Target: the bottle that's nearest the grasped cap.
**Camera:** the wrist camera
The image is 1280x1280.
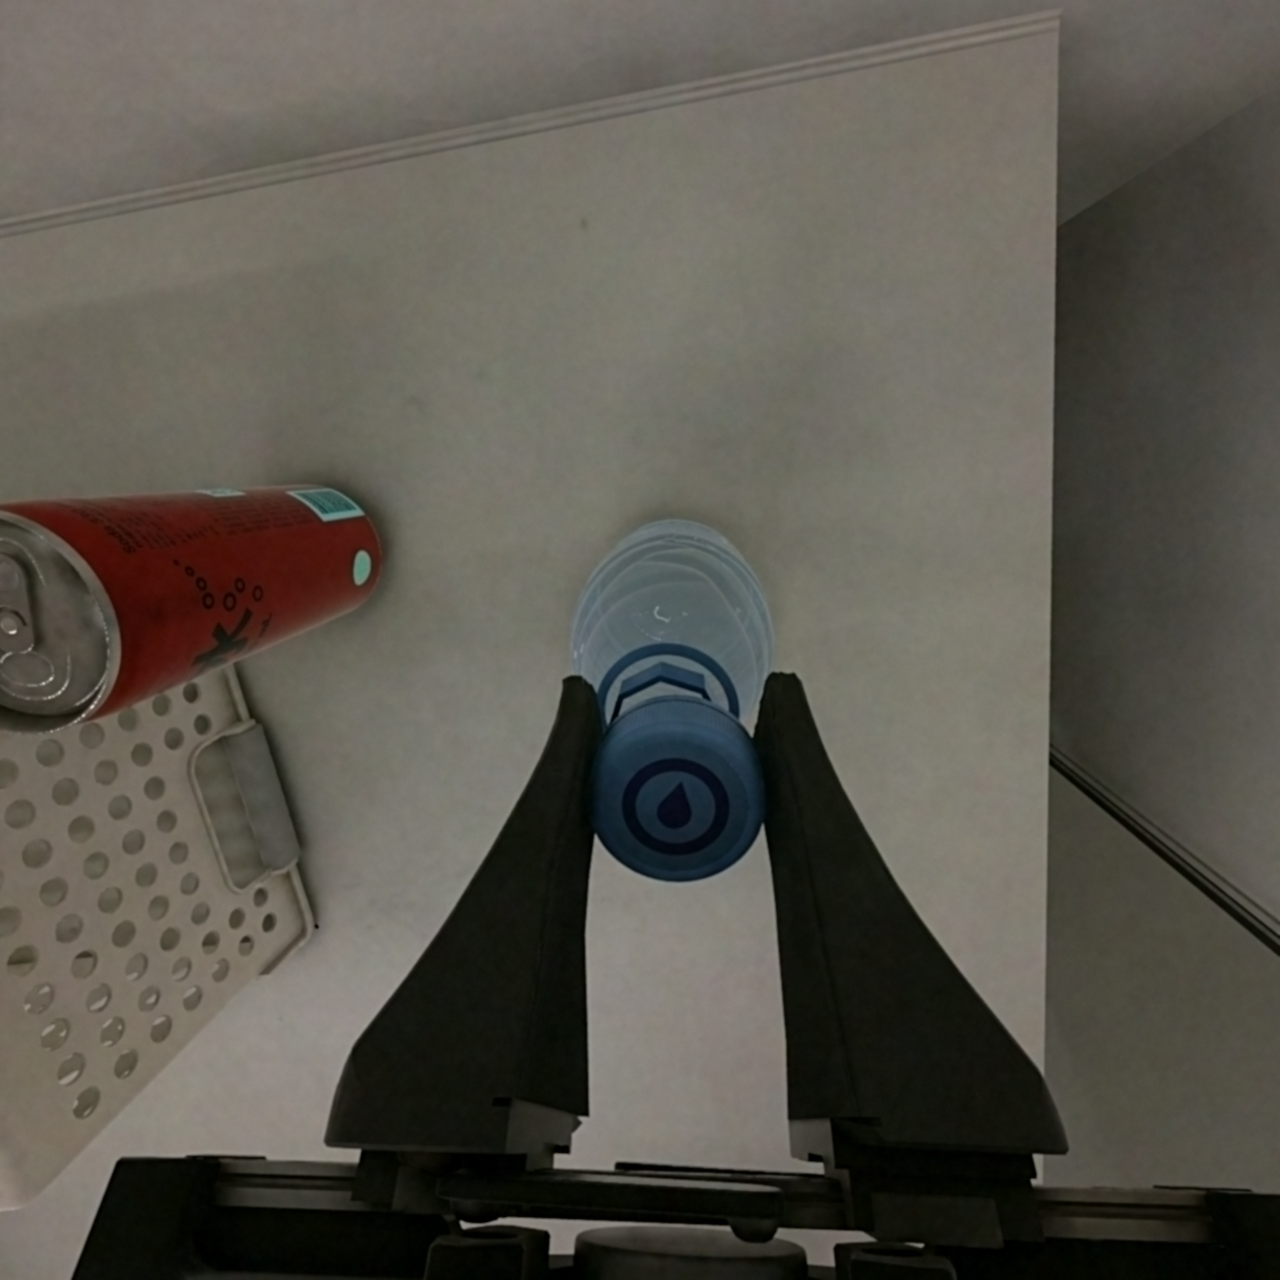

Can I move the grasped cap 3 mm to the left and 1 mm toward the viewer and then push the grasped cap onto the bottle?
Yes. It's already straight, so go ahead.
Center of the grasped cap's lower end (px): (676, 772)
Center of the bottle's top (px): (664, 733)
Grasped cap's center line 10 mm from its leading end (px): (675, 798)
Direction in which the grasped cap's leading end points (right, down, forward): [0.07, -0.25, 0.96]
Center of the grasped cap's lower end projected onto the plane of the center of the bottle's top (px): (678, 740)
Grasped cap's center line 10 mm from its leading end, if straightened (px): (675, 798)
